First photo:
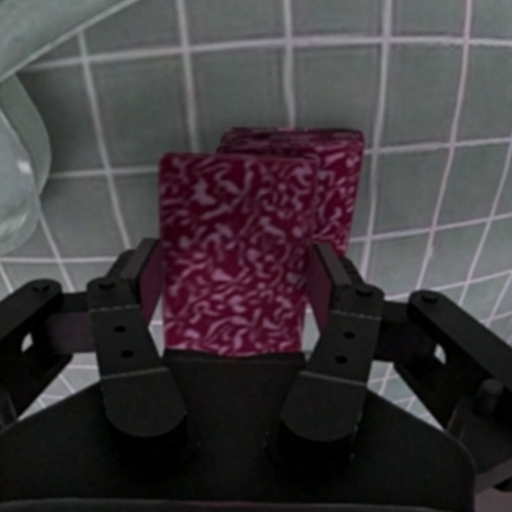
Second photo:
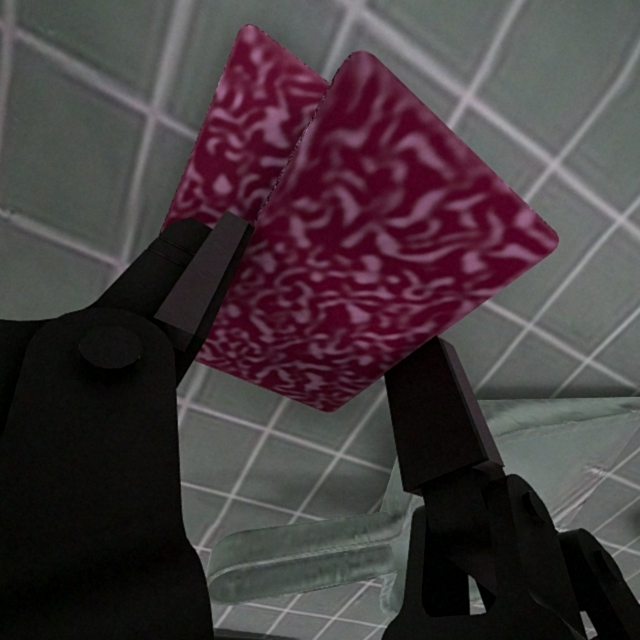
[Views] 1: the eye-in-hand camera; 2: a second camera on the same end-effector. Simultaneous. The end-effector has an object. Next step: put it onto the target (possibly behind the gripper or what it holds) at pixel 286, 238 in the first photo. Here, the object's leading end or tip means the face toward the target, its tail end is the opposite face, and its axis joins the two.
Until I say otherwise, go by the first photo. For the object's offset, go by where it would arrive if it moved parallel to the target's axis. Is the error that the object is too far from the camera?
No
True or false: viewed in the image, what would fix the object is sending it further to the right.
True
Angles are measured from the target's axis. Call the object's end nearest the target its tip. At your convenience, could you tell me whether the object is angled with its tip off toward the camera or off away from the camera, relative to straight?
Away
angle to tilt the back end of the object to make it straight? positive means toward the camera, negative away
-19°
